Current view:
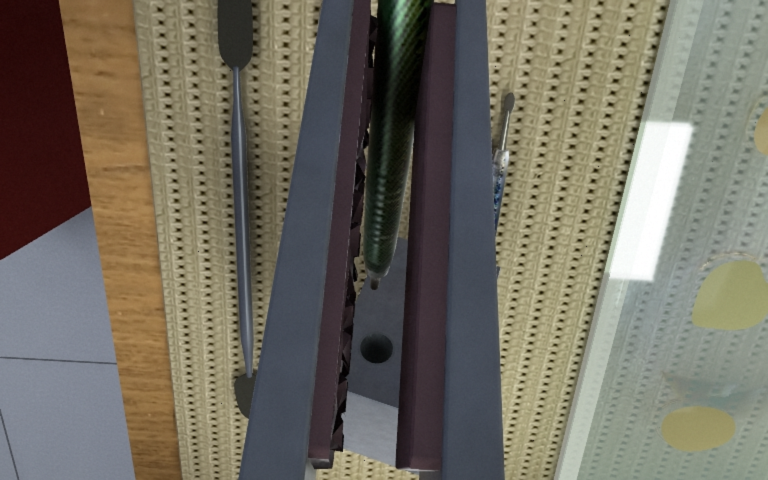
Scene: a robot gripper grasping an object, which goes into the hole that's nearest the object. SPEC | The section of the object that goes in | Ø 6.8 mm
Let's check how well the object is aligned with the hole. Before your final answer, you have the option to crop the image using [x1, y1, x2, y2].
[250, 180, 470, 400]
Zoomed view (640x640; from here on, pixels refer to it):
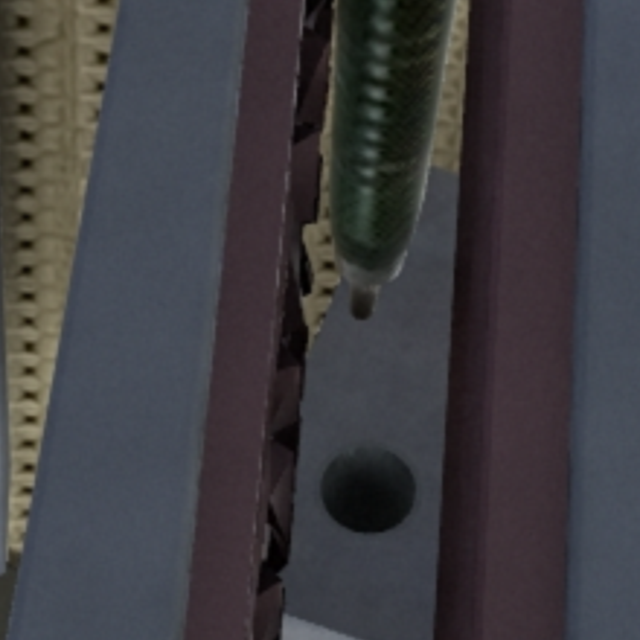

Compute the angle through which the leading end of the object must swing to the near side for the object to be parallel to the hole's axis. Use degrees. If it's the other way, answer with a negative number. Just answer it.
1

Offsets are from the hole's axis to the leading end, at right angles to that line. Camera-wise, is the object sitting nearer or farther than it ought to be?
nearer

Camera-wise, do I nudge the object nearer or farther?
farther

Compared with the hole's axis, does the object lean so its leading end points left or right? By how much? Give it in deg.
Left, 1 degree

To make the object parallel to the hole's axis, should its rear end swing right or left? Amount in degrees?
Left, 1 degree

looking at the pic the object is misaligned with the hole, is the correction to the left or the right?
to the right

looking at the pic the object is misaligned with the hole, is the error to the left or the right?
to the left

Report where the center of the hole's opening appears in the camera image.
(368, 489)

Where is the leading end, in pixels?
(361, 313)

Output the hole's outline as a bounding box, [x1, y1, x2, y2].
[320, 446, 416, 533]

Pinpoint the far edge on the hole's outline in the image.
(371, 446)

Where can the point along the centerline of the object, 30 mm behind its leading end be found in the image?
(385, 65)

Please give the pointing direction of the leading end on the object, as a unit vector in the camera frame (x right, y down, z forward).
[-0.06, 0.57, 0.82]

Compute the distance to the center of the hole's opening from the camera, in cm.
16.8 cm

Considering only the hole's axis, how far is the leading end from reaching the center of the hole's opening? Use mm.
34.0 mm

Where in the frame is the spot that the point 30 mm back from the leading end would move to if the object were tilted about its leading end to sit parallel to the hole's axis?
(377, 60)

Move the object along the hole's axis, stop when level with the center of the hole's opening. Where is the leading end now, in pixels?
(349, 509)
